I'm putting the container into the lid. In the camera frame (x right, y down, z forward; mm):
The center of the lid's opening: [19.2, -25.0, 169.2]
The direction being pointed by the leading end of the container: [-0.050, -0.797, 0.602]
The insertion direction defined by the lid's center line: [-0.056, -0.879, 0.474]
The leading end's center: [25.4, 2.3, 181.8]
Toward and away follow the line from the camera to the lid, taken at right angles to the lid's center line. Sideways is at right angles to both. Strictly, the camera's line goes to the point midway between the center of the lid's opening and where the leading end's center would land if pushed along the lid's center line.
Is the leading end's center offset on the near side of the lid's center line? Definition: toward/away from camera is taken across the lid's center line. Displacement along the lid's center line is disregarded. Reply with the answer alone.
No

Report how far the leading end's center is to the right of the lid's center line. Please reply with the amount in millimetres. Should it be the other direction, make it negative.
0.7

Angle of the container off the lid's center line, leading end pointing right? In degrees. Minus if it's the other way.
-1.2

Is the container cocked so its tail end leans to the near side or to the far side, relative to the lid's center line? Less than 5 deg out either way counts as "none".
Near side
